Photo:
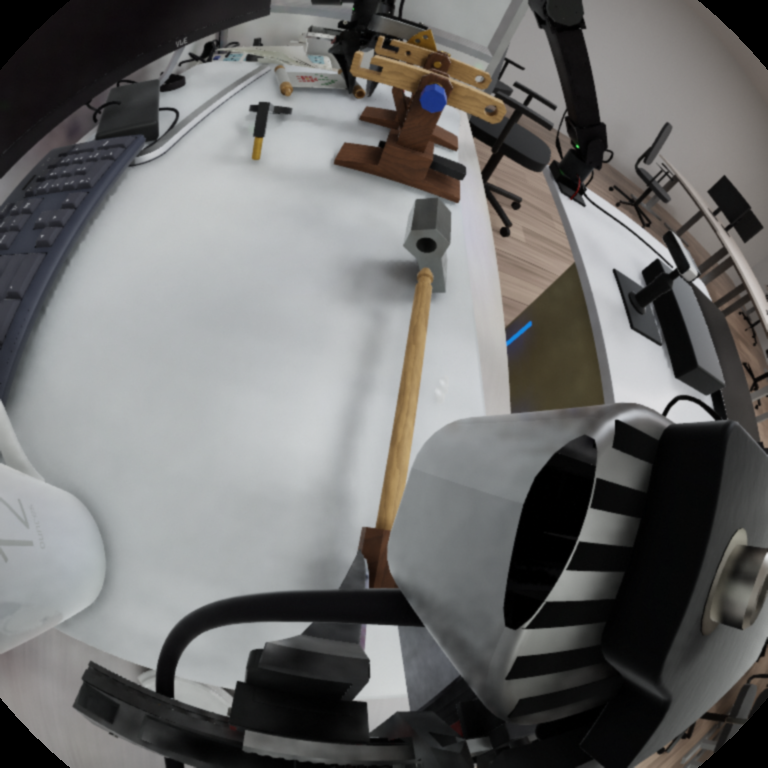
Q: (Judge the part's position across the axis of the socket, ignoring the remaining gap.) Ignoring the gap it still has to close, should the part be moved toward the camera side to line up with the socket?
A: Yes

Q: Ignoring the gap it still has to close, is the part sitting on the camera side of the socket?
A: No

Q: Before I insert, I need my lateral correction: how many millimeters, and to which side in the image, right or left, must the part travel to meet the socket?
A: 1.4 mm, left
